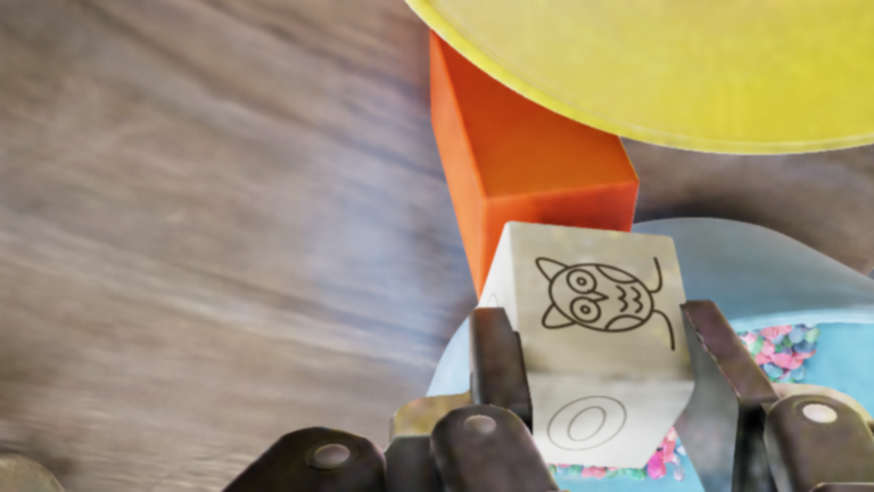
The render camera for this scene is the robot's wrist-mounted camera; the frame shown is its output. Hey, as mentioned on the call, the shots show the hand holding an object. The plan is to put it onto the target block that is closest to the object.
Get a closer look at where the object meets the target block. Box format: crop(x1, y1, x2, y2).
crop(350, 62, 780, 492)
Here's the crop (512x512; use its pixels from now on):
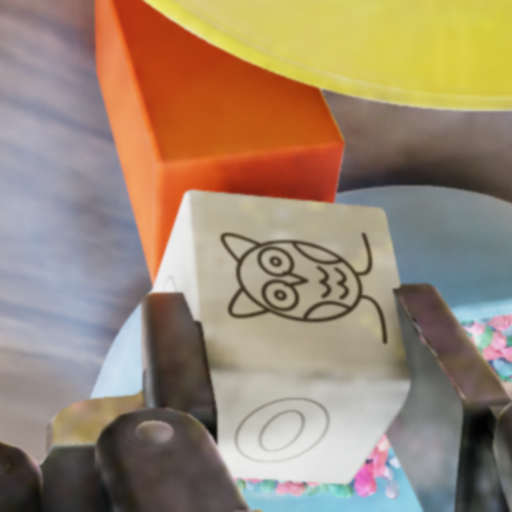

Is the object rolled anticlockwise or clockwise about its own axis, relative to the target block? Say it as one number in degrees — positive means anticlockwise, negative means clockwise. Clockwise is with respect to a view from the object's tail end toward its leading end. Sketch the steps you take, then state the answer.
Across its leading end, its midline runs from [163, 249] to [353, 265]
Matched to the target block, that would run from [161, 259] to [357, 256]
So it's rolled about 9° clockwise
So: -9

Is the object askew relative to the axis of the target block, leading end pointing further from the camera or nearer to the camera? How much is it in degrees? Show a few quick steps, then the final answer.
Leading end at [259, 258]
20 mm back along its center line: [273, 370]
If it were straight, that would be at [296, 359]
The difference has a component of 5.3 px further from the camera
At about 4.19 px/mm, that's 5.3 / 4.19 = 1.3 mm
Its tail end leans asin(1.3 / 20) = 4° that way, so its leading end points nearer to the camera
So: nearer, 4 degrees

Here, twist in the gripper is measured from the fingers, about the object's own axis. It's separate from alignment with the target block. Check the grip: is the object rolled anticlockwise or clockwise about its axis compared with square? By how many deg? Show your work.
Across its leading end, its midline runs from [163, 249] to [353, 265]
Square in the fingers, that would run from [161, 259] to [357, 256]
So it's rolled about 9° clockwise
So: clockwise, 9 degrees

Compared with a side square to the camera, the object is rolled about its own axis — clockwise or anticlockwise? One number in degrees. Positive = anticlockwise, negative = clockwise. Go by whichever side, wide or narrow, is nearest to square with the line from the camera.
-19

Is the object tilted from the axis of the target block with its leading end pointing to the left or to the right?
right

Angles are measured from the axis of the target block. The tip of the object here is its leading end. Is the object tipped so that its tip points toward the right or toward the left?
Its tip points toward the right.

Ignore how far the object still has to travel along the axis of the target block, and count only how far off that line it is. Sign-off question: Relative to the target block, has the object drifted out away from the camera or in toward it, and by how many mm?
Out away from the camera, 0.8 mm

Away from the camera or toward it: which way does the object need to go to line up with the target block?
toward
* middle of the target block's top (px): [246, 222]
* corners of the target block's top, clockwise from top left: [157, 164], [348, 141], [325, 273], [153, 296]
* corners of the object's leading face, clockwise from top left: [184, 186], [386, 204], [323, 320], [144, 306]
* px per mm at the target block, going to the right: 6.5
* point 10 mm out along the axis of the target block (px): [263, 268]
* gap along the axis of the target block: 7.1 mm
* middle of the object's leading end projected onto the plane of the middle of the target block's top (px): [247, 225]
